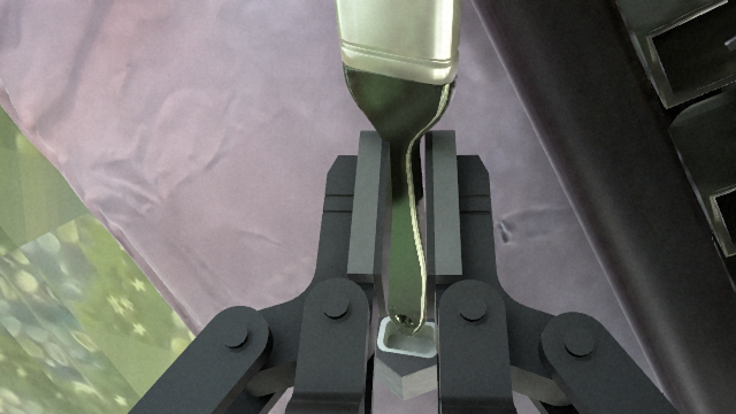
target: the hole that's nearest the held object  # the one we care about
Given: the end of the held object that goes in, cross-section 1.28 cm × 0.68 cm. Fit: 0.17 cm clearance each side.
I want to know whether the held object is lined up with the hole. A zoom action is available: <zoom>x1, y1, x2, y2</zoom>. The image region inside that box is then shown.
<zoom>350, 220, 500, 370</zoom>
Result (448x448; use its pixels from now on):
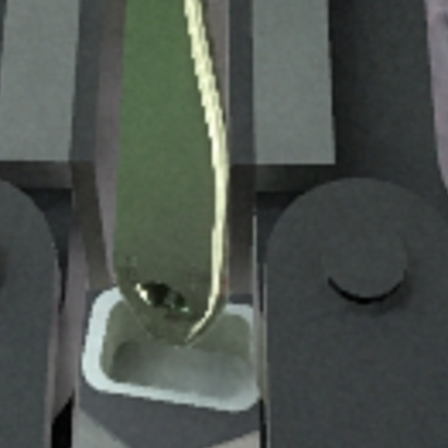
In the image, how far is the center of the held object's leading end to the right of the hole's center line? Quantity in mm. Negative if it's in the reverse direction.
0.2
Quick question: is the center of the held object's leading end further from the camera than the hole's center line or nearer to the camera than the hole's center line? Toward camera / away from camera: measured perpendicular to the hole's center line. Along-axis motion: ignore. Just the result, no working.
further
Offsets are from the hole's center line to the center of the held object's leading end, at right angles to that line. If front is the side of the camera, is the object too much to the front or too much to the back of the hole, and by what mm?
Too much to the back, 2.0 mm.
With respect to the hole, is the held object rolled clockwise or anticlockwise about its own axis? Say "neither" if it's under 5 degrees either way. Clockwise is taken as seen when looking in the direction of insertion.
clockwise
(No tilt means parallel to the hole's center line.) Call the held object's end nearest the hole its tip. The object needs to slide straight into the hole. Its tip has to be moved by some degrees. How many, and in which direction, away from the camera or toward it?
5 degrees, away from the camera.
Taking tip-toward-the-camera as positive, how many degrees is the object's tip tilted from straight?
5 degrees
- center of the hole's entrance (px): [175, 347]
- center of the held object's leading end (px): [176, 321]
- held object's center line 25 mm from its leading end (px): [171, 198]
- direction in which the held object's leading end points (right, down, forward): [0.07, 0.64, 0.77]
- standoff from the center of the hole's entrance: 2.5 mm
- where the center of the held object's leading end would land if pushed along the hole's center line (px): [177, 331]
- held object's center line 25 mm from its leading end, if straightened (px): [172, 216]
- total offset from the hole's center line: 2.0 mm
